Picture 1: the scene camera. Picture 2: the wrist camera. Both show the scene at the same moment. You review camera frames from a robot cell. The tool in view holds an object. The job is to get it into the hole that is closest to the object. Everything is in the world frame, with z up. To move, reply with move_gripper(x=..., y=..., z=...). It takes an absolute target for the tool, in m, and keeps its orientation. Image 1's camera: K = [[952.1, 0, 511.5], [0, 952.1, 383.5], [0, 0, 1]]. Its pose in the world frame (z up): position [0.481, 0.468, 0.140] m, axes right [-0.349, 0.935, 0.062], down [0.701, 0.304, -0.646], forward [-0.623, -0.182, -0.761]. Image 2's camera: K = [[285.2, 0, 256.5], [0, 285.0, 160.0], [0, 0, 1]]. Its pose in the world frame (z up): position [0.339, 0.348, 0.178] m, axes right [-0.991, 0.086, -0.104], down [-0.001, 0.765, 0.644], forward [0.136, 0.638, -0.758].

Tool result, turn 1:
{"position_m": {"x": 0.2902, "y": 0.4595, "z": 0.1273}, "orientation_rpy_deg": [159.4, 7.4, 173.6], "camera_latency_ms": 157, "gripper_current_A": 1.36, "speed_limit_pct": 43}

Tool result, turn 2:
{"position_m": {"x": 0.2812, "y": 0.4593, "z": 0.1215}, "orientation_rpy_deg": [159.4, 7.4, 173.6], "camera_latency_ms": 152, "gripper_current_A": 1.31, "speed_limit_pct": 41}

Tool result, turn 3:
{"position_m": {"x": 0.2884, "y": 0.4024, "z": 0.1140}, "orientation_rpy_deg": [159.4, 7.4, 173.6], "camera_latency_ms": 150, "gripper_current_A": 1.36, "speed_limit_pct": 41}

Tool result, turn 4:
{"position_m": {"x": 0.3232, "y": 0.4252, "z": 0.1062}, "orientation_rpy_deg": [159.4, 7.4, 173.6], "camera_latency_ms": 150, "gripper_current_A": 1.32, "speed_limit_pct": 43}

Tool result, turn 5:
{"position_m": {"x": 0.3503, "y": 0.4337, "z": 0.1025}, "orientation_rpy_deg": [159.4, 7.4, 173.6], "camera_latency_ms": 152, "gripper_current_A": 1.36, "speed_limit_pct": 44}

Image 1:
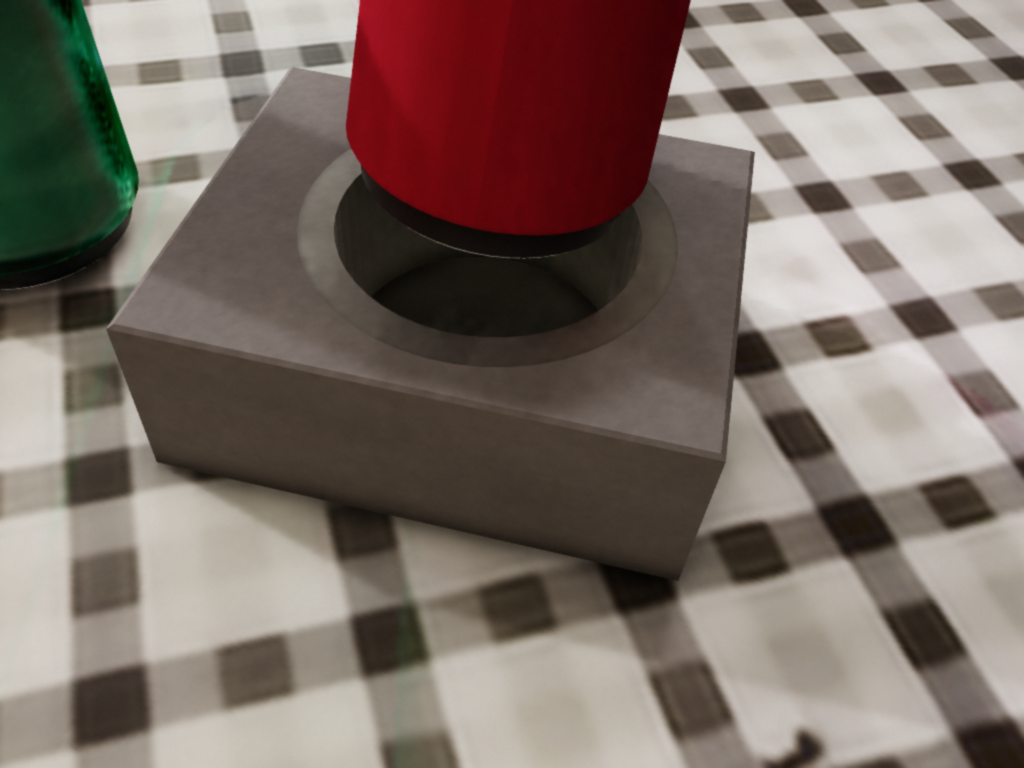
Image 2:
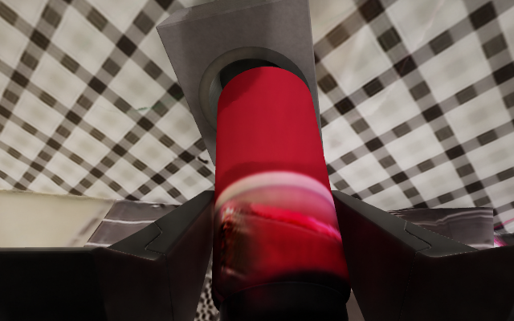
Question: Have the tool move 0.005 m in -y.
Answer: move_gripper(x=0.3503, y=0.4287, z=0.1025)
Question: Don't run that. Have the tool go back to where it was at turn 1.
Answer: move_gripper(x=0.2902, y=0.4595, z=0.1273)
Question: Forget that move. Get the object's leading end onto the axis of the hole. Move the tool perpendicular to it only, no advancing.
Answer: move_gripper(x=0.3568, y=0.4358, z=0.1025)
